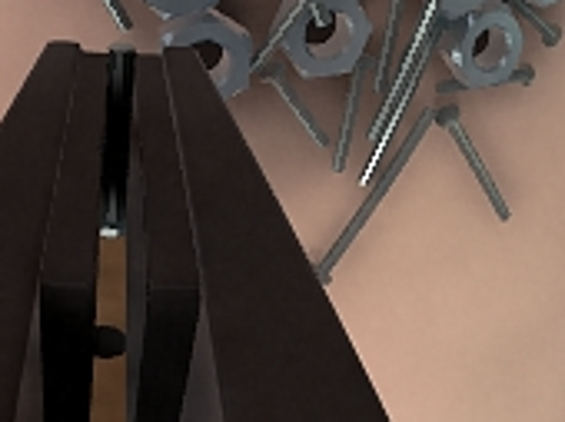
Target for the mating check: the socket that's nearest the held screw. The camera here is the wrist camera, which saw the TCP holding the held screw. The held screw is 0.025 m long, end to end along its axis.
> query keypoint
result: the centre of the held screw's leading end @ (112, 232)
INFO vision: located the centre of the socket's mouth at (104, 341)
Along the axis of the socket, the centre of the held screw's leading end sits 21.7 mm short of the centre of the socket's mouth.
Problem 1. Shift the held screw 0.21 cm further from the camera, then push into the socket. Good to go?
Yes. It's already straight, so go ahead.
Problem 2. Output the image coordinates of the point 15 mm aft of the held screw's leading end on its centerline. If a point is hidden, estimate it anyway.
(117, 124)
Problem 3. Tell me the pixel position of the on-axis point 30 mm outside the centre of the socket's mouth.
(112, 168)
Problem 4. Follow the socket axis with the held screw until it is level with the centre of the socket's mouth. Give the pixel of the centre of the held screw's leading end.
(106, 351)
